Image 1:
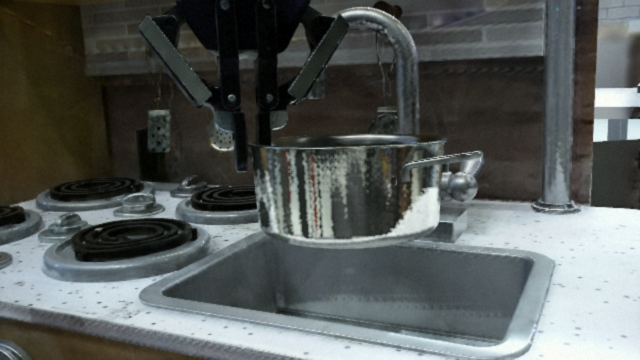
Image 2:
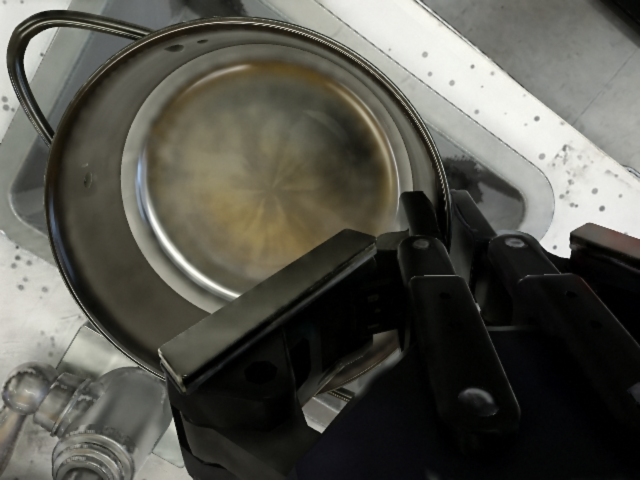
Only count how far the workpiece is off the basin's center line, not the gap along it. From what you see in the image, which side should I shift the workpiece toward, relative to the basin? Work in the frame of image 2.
The left
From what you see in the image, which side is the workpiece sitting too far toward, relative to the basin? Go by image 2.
The right
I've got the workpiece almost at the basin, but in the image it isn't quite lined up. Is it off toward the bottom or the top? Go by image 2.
top
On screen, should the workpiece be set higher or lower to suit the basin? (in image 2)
lower
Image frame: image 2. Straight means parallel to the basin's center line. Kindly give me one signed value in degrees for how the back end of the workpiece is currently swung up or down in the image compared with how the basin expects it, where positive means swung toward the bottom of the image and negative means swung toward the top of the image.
+4°
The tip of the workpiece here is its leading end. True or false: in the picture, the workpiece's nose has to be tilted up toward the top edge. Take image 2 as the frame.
False
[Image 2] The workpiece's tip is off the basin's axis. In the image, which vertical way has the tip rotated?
Up
